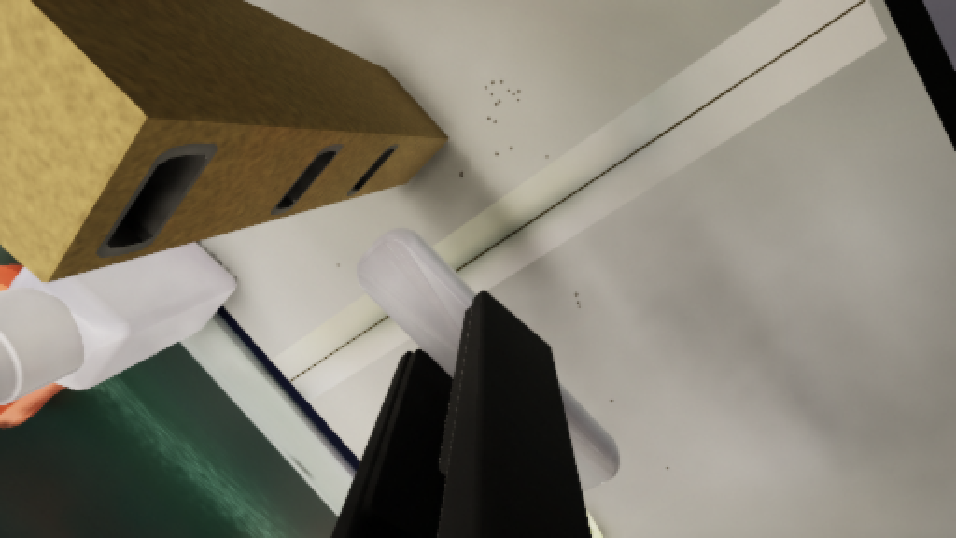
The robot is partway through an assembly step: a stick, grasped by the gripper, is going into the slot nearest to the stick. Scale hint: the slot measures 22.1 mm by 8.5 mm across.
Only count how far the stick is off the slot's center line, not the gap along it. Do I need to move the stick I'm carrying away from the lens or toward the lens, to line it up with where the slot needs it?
I need to move it away from the lens.
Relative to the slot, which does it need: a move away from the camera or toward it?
away
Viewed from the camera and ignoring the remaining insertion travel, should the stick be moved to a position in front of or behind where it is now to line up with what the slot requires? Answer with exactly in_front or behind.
behind
